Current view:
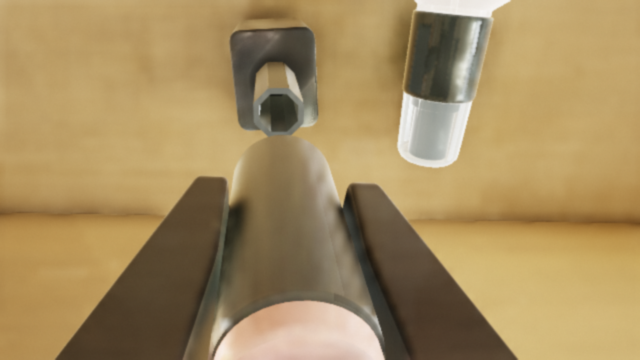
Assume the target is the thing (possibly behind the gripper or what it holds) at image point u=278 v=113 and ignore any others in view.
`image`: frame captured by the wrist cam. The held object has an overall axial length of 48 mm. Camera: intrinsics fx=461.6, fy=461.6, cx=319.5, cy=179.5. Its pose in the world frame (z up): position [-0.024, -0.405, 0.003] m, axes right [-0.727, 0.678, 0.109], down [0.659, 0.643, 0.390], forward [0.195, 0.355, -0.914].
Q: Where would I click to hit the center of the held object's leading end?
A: [282, 181]

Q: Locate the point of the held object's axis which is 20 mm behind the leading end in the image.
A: [287, 239]

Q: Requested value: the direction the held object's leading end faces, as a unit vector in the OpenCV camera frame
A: [-0.11, -0.39, 0.91]

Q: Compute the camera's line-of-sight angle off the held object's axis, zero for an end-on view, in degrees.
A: 23.3°

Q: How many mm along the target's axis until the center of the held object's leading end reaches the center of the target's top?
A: Hard to tell from nearly end-on: about 28 to 41 mm. A side view would help.

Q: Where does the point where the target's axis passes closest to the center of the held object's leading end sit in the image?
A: [284, 164]

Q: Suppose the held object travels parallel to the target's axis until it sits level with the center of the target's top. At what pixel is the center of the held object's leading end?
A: [277, 126]

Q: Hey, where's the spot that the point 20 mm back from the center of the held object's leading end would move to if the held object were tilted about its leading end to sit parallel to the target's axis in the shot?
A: [287, 239]

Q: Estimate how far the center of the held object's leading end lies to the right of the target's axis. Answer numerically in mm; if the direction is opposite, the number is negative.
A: -1

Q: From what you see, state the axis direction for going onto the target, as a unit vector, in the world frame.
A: [0.00, 0.00, -1.00]

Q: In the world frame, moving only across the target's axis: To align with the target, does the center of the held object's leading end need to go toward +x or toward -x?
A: -x

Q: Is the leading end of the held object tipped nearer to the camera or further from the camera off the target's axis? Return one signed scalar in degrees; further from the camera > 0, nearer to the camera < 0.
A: -0.1

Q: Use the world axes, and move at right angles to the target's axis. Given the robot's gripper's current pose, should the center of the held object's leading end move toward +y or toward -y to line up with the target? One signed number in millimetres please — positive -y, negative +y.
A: +2

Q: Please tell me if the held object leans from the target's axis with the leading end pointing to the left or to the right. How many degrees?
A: 0.0°

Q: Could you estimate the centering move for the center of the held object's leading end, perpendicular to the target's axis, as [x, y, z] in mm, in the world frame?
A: [-2.4, -2.1, 0.0]

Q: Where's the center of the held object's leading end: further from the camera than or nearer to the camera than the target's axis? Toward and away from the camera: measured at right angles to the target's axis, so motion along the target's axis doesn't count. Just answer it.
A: further

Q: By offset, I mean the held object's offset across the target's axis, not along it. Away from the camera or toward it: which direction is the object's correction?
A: Toward the camera.
